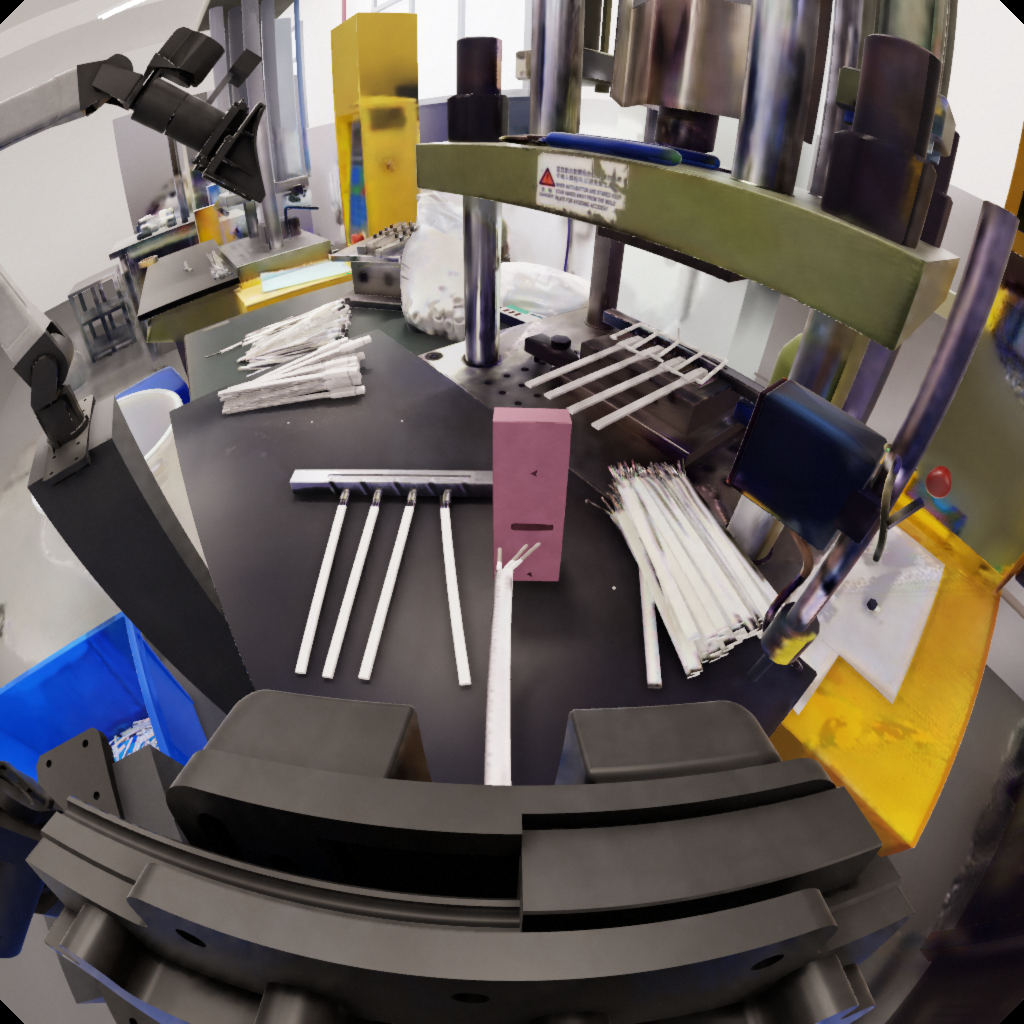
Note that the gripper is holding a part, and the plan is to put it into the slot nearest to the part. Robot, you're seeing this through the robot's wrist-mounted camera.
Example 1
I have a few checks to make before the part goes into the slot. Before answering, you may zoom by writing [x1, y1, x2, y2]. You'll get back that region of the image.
[420, 480, 610, 670]
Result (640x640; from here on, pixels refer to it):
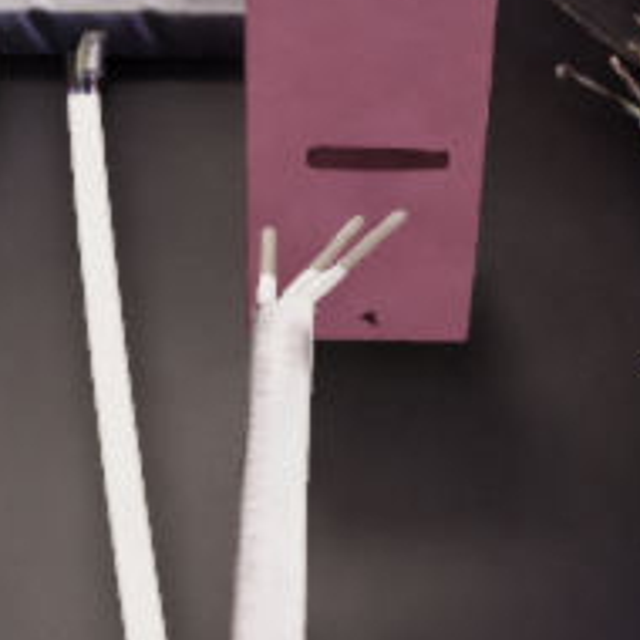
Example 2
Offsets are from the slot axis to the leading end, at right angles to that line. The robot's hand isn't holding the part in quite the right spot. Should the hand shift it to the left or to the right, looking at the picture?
It should shift it to the right.
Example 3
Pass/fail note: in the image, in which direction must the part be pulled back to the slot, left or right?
Right
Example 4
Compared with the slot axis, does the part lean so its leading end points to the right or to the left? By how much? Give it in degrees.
0.7° left
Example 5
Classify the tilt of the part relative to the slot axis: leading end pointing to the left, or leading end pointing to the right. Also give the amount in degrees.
0.7° left
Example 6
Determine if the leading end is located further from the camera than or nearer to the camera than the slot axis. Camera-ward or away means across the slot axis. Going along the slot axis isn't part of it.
nearer
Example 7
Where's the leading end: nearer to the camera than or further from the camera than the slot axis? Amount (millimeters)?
8.1 mm nearer
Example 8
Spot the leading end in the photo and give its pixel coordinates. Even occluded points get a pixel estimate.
x=334, y=223
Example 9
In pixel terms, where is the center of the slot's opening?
x=378, y=159
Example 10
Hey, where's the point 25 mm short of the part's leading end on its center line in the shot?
x=336, y=322
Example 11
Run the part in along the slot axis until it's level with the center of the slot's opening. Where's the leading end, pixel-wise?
x=334, y=121
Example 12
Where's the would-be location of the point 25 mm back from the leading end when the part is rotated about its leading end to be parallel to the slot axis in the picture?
x=334, y=322
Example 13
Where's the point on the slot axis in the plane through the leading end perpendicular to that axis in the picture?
x=382, y=263
